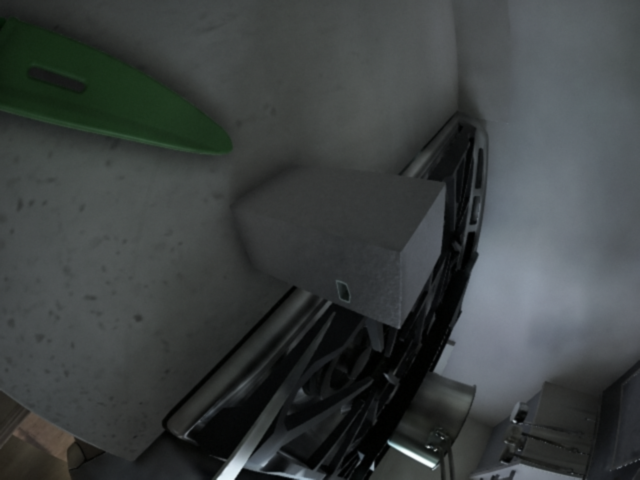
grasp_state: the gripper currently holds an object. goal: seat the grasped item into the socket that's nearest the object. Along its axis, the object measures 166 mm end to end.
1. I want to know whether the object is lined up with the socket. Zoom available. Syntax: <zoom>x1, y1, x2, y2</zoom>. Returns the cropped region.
<zoom>250, 260, 410, 420</zoom>
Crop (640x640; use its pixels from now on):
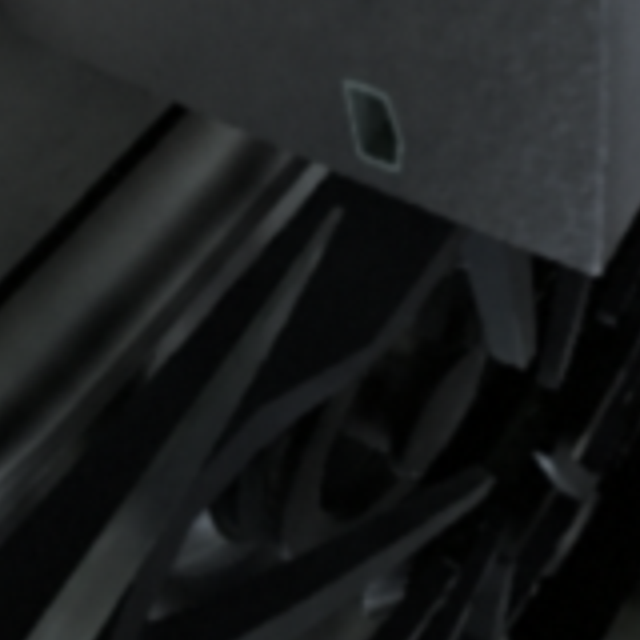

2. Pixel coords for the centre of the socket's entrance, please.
(375, 128)

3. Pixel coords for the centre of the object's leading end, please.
(339, 207)

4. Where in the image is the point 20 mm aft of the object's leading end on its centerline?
(212, 416)

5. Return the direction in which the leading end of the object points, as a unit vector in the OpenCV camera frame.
[0.47, -0.62, 0.63]

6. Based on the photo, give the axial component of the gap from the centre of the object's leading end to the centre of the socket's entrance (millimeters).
12.4 mm

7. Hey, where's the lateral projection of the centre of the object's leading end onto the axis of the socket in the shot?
(295, 223)

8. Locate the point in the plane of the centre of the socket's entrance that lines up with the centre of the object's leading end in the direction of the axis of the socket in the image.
(421, 106)

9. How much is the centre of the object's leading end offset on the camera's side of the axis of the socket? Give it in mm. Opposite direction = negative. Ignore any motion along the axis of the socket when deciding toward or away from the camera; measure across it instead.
+7.4

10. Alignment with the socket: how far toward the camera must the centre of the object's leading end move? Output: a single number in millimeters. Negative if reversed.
-7.4

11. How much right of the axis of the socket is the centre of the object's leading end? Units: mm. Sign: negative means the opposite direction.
+1.9

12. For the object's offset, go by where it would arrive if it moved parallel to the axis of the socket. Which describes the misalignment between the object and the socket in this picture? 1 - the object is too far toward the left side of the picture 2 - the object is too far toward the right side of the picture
2
